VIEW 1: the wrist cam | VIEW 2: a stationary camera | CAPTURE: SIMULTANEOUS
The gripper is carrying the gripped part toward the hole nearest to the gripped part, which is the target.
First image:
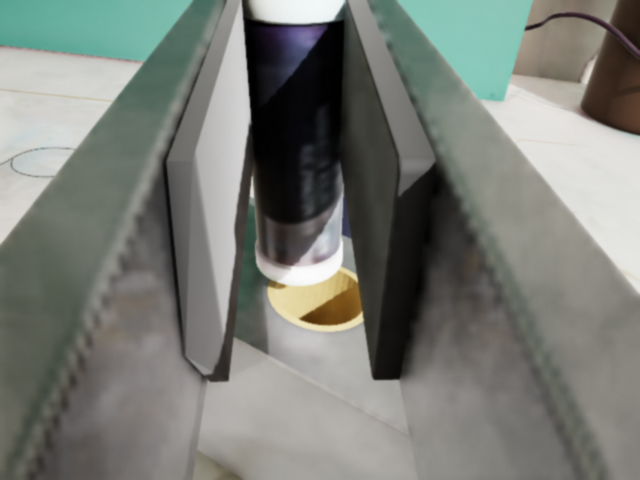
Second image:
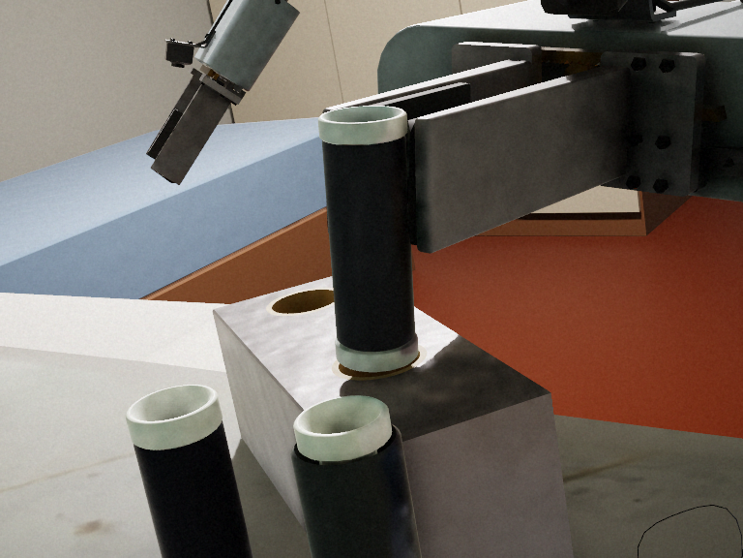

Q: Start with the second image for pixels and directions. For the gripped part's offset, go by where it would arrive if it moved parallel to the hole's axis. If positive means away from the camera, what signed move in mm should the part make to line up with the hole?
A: +8 mm

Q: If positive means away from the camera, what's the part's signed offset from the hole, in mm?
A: -8 mm

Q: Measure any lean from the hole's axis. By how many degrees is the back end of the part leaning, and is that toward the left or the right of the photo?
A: 6°, toward the right.

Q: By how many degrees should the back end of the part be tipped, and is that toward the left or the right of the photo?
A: 6°, toward the left.

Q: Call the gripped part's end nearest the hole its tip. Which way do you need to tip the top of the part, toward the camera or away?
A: away

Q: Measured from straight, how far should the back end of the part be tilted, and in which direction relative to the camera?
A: 3°, away from the camera
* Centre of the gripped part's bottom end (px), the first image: (299, 258)
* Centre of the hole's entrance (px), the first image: (320, 293)
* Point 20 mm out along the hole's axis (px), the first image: (334, 217)
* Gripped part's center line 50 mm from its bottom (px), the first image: (296, 26)
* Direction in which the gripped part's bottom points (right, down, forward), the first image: [-0.01, 0.80, 0.59]
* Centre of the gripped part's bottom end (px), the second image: (377, 355)
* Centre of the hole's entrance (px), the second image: (379, 360)
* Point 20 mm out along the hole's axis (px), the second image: (364, 282)
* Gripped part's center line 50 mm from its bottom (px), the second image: (364, 146)
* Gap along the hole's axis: 4 mm
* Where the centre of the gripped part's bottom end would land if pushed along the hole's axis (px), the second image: (380, 372)
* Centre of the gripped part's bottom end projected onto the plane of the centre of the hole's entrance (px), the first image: (297, 273)

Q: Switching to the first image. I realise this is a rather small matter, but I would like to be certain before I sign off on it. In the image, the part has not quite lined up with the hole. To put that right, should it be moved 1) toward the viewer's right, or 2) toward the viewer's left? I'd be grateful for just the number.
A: 1

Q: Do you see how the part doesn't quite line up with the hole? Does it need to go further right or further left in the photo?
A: It needs to go further right.

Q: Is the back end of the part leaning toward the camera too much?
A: Yes

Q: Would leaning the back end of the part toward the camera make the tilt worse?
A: Yes
